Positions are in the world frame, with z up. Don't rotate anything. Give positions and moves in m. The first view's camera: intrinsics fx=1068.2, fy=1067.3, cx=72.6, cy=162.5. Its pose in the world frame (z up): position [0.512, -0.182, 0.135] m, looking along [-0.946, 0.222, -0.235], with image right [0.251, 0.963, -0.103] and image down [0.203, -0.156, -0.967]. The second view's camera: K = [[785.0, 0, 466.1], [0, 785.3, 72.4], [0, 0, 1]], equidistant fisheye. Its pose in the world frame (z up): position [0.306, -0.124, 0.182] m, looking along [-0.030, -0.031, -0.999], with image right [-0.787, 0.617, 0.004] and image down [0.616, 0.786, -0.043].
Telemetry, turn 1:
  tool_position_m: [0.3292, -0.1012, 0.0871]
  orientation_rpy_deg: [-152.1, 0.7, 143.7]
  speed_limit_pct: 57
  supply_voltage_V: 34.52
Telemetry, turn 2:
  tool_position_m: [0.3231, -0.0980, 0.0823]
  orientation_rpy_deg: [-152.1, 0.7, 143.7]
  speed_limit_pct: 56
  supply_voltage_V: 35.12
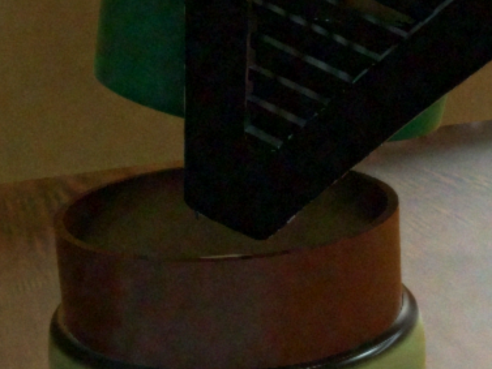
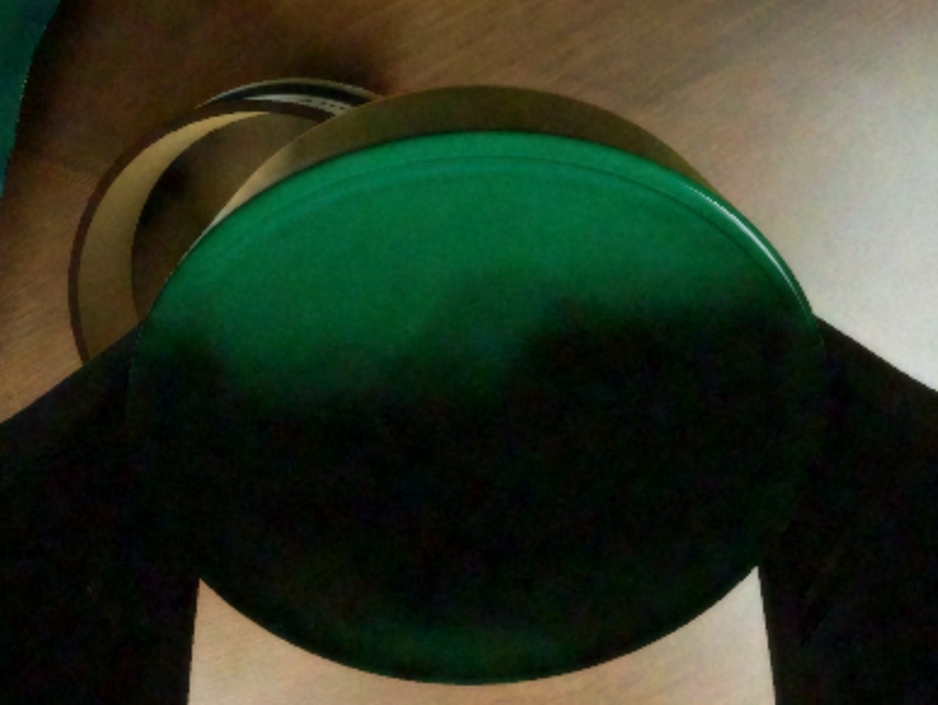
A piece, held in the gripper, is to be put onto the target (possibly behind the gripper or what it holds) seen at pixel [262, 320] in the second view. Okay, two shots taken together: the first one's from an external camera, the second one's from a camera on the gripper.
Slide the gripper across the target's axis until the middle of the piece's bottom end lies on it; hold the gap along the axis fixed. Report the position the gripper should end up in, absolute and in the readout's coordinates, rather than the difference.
[0.3444, -0.1164, 0.0823]
